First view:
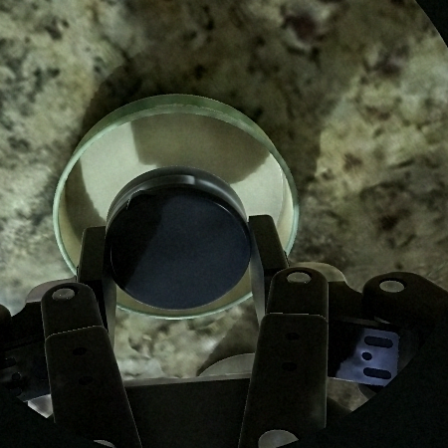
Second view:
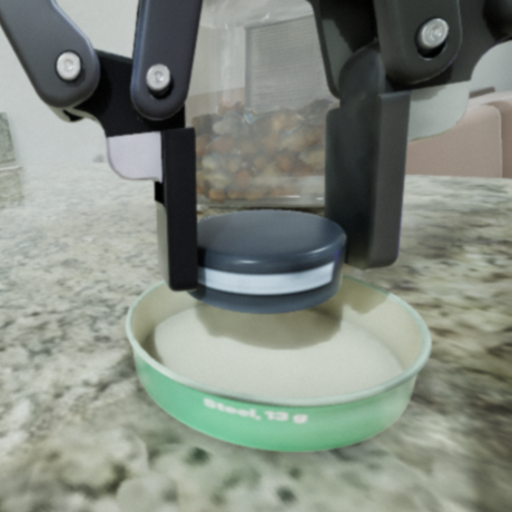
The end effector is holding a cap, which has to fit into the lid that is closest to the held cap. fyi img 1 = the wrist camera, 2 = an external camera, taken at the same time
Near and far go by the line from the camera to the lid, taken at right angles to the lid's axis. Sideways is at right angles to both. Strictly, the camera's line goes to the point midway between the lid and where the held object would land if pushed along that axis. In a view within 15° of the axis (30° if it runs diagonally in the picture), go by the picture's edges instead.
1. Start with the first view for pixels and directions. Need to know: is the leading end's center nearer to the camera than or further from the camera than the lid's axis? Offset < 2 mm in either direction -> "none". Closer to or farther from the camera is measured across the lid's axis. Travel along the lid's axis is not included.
Nearer
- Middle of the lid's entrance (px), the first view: (175, 224)
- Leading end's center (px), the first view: (176, 227)
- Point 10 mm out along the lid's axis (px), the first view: (176, 241)
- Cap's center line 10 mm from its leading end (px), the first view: (177, 247)
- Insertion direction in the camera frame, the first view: [0.02, -0.53, 0.85]
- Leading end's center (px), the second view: (254, 278)
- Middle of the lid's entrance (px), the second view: (257, 311)
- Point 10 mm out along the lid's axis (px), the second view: (258, 278)
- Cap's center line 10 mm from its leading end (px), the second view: (256, 244)
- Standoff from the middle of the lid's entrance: 8.4 mm
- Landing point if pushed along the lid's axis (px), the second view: (254, 305)
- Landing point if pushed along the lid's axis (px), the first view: (175, 213)
